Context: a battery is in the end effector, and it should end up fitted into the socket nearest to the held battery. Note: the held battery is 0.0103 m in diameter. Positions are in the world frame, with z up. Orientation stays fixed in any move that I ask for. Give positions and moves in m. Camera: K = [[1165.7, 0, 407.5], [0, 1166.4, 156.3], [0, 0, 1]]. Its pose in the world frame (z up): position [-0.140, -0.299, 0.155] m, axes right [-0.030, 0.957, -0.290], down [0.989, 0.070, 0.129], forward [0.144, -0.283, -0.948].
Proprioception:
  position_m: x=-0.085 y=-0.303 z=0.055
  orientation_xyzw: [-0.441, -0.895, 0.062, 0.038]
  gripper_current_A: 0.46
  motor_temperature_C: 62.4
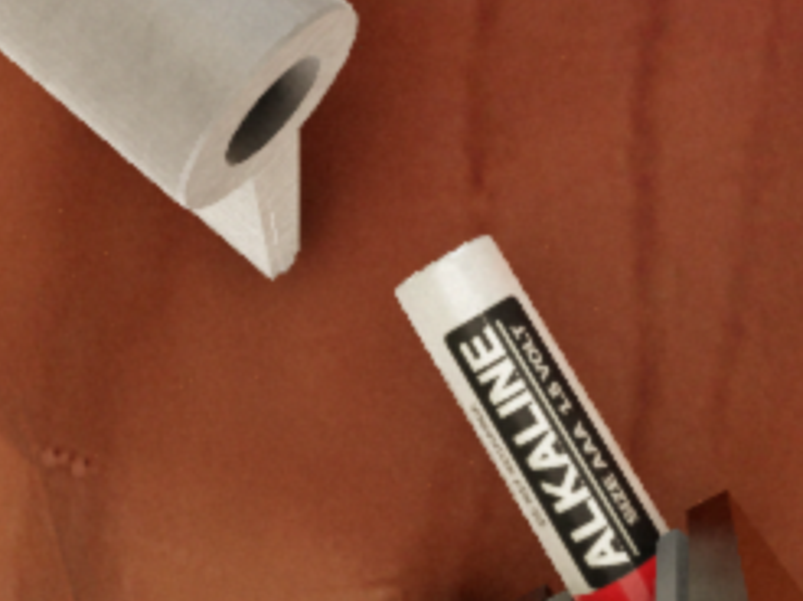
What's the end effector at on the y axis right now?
-0.303 m
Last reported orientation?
[-0.441, -0.895, 0.062, 0.038]
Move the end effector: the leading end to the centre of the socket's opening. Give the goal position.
x=-0.098 y=-0.319 z=0.057
